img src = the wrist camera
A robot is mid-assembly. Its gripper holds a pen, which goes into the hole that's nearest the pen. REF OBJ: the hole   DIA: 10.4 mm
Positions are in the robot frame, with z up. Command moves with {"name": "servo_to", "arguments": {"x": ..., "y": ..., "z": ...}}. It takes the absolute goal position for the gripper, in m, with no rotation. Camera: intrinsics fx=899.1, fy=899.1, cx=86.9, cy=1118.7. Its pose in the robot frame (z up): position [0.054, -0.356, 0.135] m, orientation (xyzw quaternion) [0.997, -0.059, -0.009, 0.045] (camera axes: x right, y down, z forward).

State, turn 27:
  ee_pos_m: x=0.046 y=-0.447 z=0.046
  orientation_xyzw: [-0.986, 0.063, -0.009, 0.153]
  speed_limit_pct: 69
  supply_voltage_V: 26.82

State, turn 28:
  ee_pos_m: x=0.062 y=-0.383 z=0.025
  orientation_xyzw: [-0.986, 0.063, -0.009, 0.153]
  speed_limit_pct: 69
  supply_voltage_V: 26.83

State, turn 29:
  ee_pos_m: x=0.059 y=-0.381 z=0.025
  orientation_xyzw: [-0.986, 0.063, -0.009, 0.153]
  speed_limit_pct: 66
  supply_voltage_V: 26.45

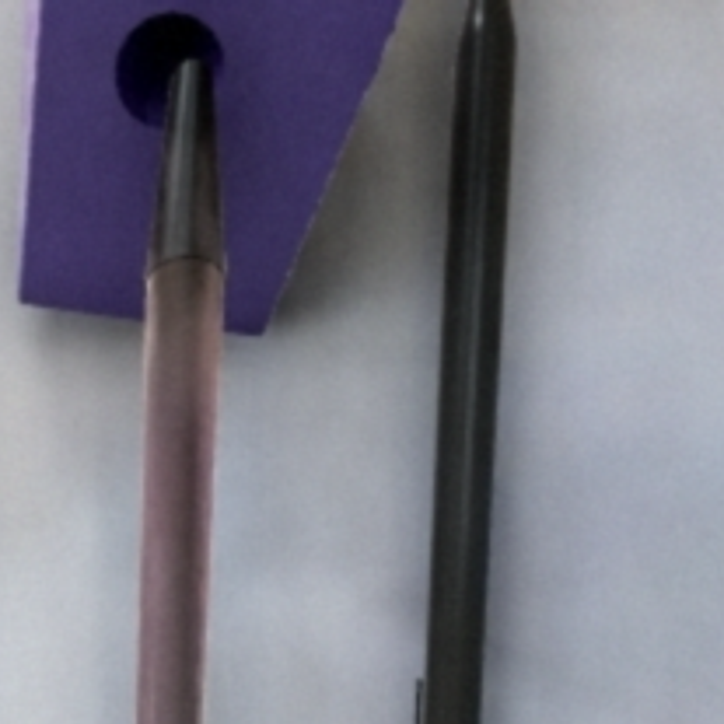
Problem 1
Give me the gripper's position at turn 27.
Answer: x=0.046 y=-0.447 z=0.046

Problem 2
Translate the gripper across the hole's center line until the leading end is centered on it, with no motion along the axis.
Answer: {"name": "servo_to", "arguments": {"x": 0.057, "y": -0.381, "z": 0.022}}

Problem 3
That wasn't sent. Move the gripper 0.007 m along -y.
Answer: {"name": "servo_to", "arguments": {"x": 0.059, "y": -0.388, "z": 0.025}}
